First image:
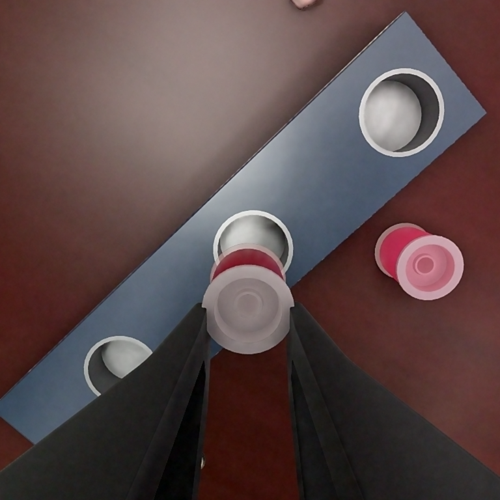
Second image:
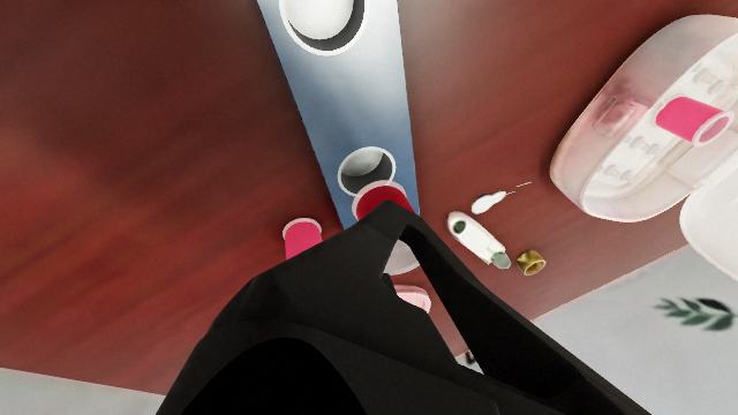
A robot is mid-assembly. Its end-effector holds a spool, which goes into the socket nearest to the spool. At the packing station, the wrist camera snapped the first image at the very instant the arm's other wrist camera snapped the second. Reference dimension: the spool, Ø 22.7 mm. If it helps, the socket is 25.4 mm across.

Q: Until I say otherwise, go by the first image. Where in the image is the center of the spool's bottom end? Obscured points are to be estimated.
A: [247, 279]

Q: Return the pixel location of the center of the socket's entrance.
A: [253, 250]

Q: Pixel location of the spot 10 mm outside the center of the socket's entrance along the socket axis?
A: [253, 256]

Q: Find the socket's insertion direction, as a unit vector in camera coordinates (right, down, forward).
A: [-0.01, -0.21, 0.98]

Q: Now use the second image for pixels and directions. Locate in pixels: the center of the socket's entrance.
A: [367, 173]

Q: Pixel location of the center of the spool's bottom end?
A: [379, 202]

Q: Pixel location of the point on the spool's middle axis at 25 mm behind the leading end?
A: [400, 248]

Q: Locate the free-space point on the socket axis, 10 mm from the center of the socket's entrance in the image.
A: [373, 186]

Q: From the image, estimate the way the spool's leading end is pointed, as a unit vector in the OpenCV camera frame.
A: [-0.27, -0.65, 0.72]

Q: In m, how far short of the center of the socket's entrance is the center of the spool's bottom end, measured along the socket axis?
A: 0.025 m

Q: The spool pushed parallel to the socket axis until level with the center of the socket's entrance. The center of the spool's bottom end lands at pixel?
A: [363, 168]

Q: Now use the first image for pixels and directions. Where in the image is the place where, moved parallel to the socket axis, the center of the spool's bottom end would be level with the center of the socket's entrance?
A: [247, 259]

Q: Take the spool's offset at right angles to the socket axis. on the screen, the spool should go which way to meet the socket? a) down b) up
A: b

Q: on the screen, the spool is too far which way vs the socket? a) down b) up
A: a

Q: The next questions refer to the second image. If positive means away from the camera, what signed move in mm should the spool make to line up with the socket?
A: +4 mm

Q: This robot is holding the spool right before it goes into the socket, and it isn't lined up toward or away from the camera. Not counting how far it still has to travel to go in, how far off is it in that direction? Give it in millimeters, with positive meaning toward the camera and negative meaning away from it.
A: +4 mm

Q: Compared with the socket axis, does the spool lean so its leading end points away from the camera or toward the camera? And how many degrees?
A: 0°
